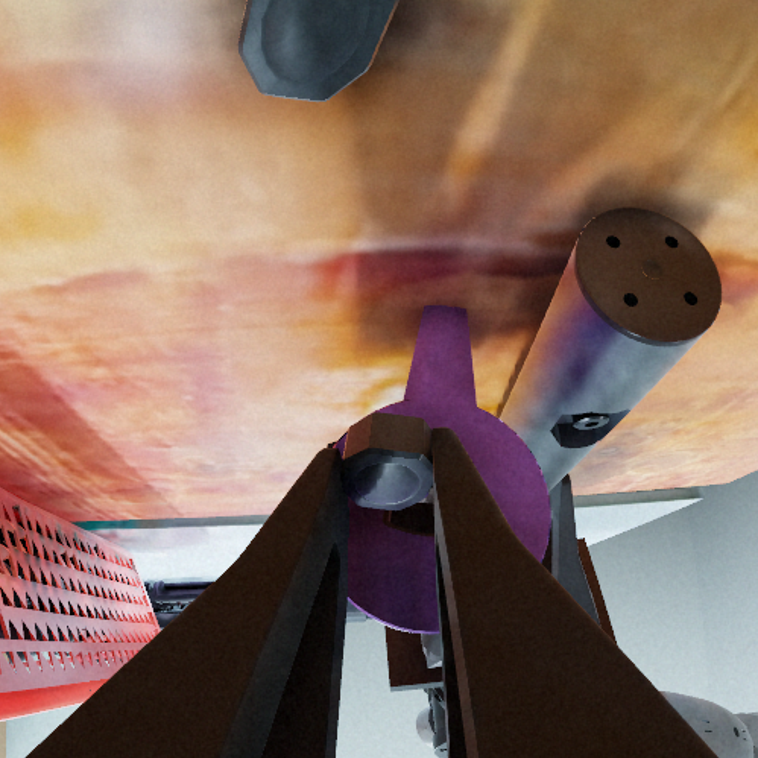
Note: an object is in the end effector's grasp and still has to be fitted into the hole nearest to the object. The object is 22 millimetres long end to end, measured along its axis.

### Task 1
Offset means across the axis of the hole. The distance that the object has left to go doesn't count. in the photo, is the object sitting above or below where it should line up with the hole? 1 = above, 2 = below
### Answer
1
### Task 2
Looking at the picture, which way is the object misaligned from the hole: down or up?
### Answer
Up
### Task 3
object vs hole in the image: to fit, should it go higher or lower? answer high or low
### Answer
low
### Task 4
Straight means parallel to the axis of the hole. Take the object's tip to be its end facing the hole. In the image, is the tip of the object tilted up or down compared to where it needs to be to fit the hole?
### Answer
down
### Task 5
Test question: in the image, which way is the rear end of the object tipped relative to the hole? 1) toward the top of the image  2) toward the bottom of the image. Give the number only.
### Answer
1
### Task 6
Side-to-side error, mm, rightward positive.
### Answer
-9.4 mm
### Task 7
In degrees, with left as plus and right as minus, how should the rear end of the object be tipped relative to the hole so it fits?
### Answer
+8°
